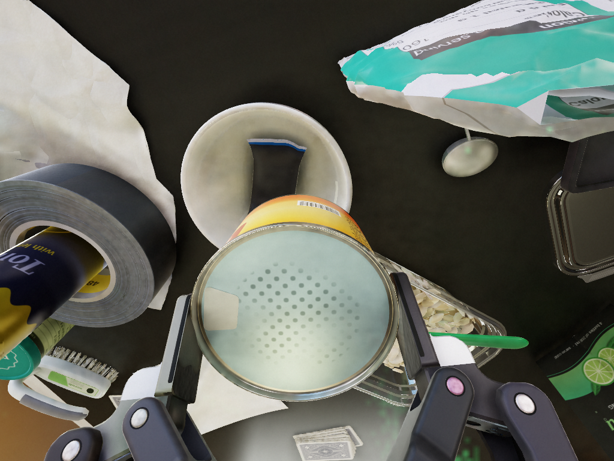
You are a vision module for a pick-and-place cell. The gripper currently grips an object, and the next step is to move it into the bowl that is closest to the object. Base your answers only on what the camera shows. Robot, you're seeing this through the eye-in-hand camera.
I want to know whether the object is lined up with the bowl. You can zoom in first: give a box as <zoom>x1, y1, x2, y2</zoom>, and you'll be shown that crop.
<zoom>90, 60, 450, 420</zoom>
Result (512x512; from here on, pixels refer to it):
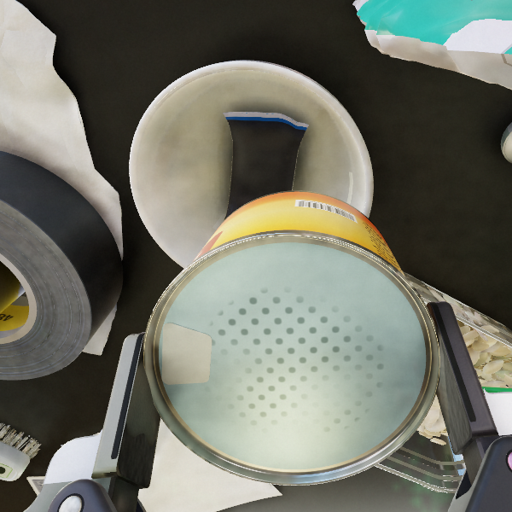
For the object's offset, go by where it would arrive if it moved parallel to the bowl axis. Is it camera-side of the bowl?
No.
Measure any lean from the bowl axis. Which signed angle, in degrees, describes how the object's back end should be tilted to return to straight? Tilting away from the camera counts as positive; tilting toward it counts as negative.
+10°
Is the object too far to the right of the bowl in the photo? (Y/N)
Y
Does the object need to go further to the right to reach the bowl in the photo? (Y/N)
N
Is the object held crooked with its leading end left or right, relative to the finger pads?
Right
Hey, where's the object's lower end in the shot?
[298, 286]
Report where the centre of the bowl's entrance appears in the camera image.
[251, 194]
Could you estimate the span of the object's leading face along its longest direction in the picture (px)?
195
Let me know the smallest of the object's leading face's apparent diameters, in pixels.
177
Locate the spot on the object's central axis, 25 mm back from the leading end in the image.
[296, 315]
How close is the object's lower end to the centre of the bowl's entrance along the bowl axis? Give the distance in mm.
35 mm
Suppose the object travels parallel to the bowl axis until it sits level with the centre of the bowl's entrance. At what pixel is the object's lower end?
[301, 246]
